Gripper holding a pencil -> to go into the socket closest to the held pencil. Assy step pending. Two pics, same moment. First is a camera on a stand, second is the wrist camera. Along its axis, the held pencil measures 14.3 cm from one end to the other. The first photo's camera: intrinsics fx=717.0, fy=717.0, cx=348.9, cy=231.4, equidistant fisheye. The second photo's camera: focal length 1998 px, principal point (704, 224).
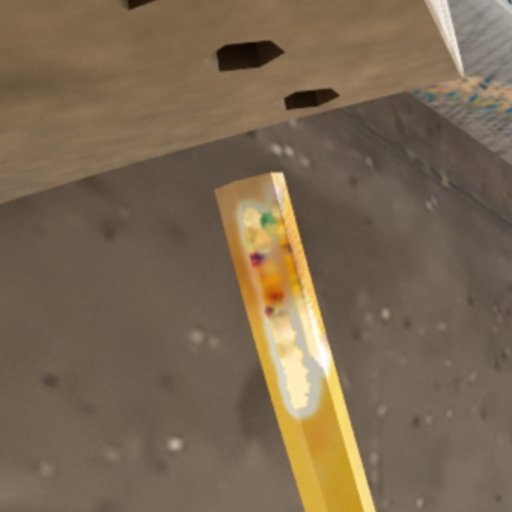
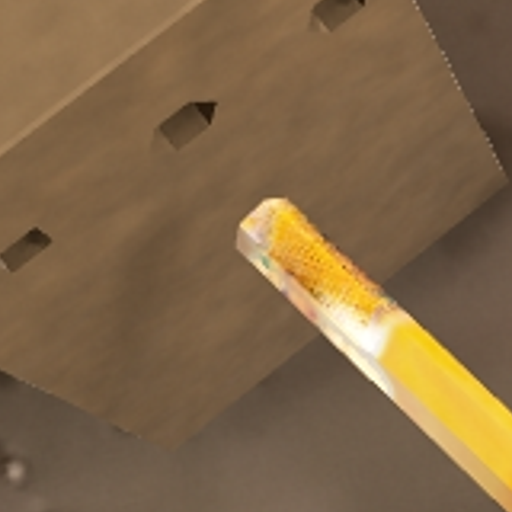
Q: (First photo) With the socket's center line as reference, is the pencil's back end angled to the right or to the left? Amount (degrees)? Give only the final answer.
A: 5° right
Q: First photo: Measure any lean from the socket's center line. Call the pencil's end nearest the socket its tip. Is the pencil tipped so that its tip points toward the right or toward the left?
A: Its tip points toward the left.
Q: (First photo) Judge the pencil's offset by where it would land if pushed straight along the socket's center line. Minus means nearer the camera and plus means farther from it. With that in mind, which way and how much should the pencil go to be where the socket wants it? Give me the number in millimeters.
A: -1 mm
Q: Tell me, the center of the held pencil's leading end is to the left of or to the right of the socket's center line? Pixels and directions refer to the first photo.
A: left
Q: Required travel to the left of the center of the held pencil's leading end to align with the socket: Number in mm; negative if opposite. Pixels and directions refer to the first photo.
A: -2
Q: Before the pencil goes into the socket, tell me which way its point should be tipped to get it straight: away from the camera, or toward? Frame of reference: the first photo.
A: Away
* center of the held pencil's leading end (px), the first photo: (248, 181)
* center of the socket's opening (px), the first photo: (243, 56)
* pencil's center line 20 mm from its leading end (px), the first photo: (294, 350)
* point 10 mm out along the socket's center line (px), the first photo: (256, 137)
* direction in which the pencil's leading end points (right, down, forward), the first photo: [-0.26, -0.97, 0.00]
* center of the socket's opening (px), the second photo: (183, 127)
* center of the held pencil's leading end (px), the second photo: (260, 222)
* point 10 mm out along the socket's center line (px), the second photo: (232, 188)
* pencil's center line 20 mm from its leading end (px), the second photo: (375, 333)
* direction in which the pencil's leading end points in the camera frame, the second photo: [-0.72, -0.64, 0.26]
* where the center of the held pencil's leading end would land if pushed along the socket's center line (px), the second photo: (187, 131)
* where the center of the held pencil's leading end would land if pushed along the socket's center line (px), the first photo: (230, 60)
